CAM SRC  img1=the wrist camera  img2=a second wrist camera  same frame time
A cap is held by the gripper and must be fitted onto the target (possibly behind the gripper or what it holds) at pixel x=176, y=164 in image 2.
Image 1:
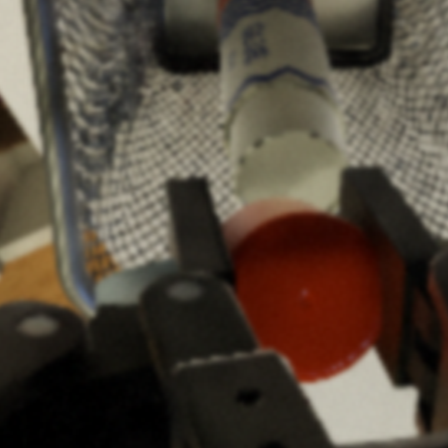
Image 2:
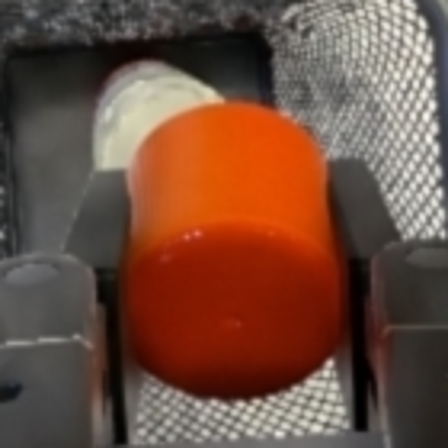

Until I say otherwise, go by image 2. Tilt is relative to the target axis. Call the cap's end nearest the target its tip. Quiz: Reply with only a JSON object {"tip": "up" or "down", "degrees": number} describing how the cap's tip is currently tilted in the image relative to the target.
{"tip": "up", "degrees": 28}

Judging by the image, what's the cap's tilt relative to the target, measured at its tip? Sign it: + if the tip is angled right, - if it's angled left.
5°

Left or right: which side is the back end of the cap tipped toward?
Left

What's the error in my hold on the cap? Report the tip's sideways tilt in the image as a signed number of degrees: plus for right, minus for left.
5°

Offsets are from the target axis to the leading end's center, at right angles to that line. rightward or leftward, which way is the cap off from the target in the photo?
rightward

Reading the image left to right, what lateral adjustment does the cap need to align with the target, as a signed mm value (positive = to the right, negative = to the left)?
-5 mm

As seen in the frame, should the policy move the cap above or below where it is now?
Below

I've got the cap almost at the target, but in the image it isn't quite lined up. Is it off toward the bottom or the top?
top

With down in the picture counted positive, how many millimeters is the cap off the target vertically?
-1 mm
